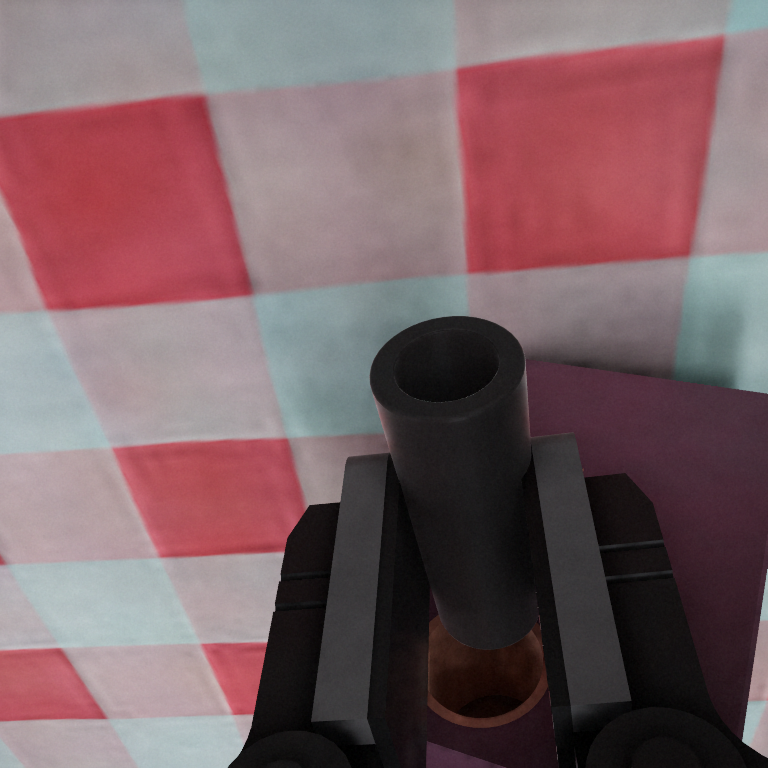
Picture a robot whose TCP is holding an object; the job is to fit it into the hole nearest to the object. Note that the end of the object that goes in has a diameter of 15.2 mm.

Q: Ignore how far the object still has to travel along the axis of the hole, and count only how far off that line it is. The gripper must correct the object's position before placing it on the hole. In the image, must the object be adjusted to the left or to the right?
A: To the left

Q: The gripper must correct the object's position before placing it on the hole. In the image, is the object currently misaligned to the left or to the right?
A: To the right

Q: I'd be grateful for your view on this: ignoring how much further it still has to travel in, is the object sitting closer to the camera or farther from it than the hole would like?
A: farther
